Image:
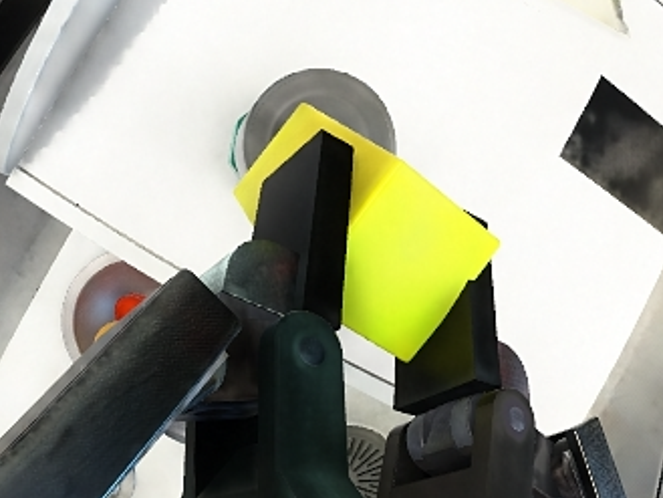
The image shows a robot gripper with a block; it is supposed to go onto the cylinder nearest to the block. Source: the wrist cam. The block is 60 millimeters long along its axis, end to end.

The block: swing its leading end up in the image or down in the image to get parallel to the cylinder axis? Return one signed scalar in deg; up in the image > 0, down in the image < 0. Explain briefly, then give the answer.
Leading end at (308, 178)
50 mm back along its center line: (383, 248)
If it were straight, that would be at (348, 182)
The difference has a component of 67.7 px down in the image
At about 5.31 px/mm, that's 67.7 / 5.31 = 12.7 mm
Its back end leans asin(12.7 / 50) = 15° that way, so its leading end points up in the image
Final answer: -15

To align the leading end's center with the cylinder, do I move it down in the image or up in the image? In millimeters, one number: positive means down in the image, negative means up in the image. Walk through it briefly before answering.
Leading end at (308, 178), cylinder at (319, 148)
Gap along the axis ≈ 8.8 mm
Pushed straight on, it lands at (303, 177)
Its miss has a component of 29.6 px down in the image
Scale that way ≈ 3.66 px/mm
Offset = 29.6 / 3.66 = 8.1 mm
Final answer: -8.1

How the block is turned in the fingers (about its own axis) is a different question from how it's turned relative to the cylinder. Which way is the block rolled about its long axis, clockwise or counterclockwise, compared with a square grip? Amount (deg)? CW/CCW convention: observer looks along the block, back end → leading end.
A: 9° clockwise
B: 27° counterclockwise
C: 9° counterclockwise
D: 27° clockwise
A

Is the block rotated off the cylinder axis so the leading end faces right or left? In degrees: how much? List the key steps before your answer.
Leading end at (308, 178)
50 mm back along its center line: (383, 248)
If it were straight, that would be at (348, 182)
The difference has a component of 37.6 px right
At about 5.19 px/mm, that's 37.6 / 5.19 = 7.2 mm
Its back end leans asin(7.2 / 50) = 8° that way, so its leading end points left
Final answer: 8° left

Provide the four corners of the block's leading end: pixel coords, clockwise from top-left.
(301, 100), (381, 164), (314, 250), (230, 192)

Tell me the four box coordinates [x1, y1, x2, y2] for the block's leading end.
[230, 100, 381, 250]

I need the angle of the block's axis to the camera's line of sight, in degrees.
23

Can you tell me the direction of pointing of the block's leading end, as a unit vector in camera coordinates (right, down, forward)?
[-0.30, -0.18, 0.94]
